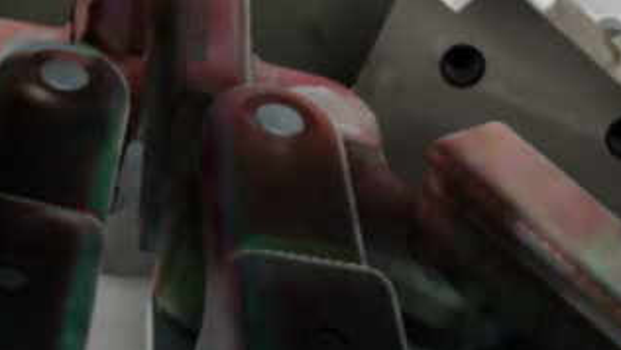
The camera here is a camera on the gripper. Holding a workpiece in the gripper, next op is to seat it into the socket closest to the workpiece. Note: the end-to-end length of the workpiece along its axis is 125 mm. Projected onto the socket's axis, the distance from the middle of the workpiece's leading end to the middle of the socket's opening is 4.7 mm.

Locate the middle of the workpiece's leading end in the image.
(113, 129)
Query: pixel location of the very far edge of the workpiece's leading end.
(118, 111)
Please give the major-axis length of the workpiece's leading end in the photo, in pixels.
55 px
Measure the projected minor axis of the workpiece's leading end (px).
38 px
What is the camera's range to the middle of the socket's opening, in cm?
18.0 cm
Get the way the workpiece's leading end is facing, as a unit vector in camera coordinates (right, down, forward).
[-0.17, 0.71, 0.69]
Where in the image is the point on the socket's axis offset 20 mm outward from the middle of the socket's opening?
(135, 50)
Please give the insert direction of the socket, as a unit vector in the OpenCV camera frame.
[-0.21, 0.86, 0.47]
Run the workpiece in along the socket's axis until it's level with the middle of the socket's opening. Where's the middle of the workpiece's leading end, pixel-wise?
(105, 161)
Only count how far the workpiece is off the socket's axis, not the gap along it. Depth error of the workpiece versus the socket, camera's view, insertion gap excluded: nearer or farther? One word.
farther
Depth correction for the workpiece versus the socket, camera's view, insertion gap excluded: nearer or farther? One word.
nearer
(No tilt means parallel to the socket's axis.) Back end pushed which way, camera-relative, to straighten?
Away from the camera.
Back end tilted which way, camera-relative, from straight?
Toward the camera.
